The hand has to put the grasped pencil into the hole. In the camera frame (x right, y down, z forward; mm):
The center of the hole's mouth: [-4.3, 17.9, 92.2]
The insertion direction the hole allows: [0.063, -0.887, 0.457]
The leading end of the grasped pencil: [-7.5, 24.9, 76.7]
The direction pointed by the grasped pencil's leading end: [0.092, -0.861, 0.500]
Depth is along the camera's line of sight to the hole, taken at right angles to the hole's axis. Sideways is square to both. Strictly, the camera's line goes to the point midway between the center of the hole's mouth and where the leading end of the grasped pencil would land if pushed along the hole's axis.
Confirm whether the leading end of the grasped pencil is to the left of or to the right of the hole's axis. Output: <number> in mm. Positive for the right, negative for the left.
-3.3
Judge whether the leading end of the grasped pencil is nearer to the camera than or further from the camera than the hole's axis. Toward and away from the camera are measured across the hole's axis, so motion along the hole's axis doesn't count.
nearer
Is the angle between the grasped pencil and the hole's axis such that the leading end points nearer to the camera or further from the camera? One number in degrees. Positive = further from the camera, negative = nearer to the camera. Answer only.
+3
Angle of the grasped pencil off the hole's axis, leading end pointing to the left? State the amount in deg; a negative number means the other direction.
-2
